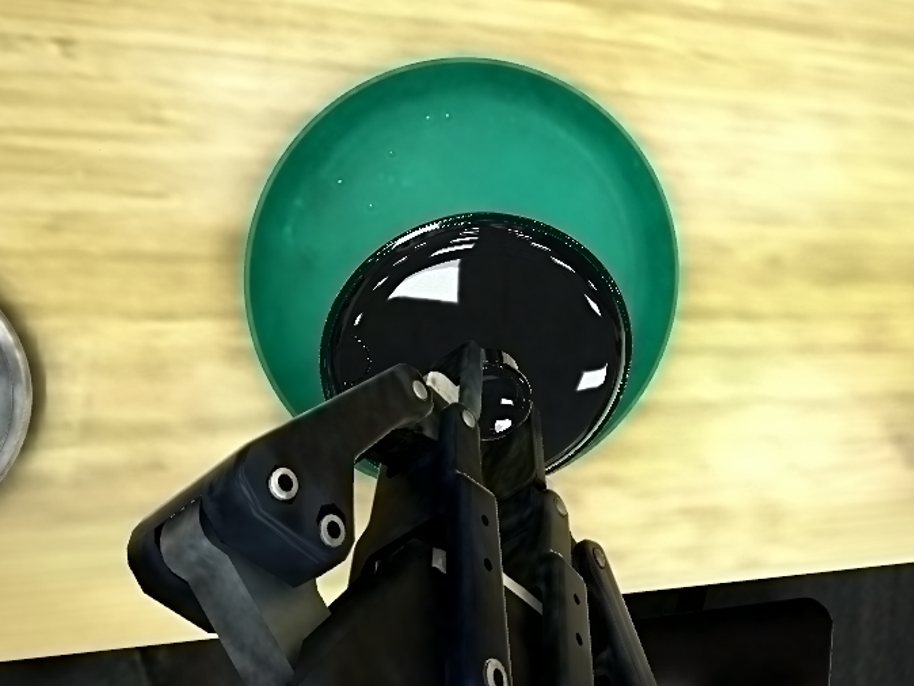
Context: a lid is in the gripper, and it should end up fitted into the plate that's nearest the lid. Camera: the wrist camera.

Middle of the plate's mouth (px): (480, 280)
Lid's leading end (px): (482, 363)
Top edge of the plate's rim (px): (479, 62)
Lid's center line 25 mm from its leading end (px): (488, 399)
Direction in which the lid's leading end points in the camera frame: [-0.14, -0.29, 0.95]
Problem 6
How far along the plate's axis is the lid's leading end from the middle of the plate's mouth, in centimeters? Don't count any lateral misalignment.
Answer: Hard to tell from nearly end-on: about 1.10 to 3.40 cm. A look from the side would settle it.
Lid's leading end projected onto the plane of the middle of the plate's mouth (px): (476, 353)
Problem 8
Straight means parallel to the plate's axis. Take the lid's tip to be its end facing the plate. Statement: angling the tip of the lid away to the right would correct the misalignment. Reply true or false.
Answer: false
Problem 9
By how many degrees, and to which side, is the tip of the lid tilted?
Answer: 2.8° to the right
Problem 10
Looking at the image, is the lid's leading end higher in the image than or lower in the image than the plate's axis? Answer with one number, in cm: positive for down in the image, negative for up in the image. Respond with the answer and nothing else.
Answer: 3.10
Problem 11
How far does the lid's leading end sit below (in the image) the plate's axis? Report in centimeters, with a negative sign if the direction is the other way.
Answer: 3.10
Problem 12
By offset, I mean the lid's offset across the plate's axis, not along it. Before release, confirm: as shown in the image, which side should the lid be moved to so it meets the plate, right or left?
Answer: Right
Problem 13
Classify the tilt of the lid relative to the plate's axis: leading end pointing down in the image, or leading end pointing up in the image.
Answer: Up
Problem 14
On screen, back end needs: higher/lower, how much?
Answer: Higher, 14.3°
